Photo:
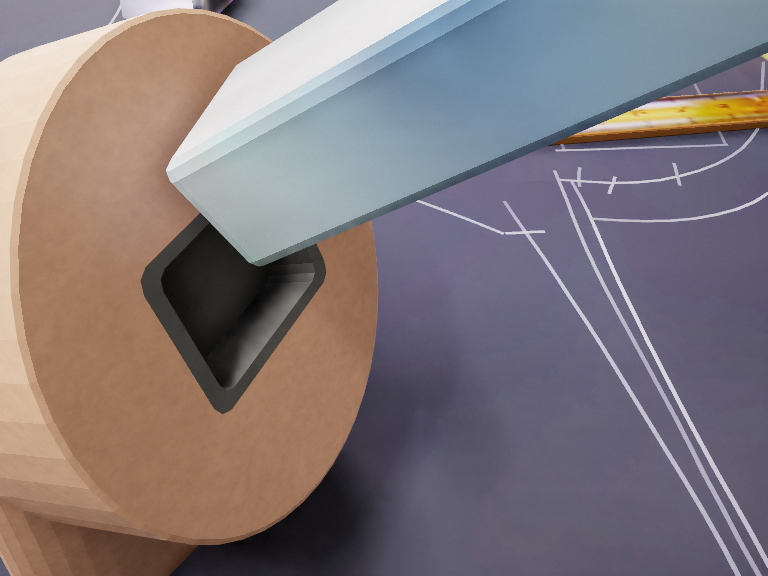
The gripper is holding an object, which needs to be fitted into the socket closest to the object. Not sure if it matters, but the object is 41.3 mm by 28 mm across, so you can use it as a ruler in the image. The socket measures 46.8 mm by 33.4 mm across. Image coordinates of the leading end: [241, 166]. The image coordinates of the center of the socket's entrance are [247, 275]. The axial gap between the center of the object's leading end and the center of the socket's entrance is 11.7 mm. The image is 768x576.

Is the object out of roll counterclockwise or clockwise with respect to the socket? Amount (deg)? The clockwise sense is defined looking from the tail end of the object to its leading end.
Counterclockwise, 8°
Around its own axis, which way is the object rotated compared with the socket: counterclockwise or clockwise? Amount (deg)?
Counterclockwise, 8°
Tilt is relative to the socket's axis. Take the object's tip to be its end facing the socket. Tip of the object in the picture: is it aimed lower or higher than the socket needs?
lower
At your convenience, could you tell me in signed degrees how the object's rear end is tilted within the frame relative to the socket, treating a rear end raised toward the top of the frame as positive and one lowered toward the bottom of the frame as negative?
+14°
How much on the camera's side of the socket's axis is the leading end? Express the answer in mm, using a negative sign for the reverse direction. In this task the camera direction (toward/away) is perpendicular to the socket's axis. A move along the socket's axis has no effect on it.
11.6
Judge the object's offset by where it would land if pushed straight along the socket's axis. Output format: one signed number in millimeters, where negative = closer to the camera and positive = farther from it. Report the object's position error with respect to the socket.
-11.6
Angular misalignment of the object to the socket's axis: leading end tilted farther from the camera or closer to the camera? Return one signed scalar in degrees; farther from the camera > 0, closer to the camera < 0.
2
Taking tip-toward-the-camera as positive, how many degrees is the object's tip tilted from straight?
-2 degrees
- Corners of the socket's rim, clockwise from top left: [266, 164], [318, 273], [226, 397], [155, 278]
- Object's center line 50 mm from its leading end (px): [435, 63]
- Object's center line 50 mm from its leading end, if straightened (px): [455, 133]
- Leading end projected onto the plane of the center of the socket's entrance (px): [199, 172]
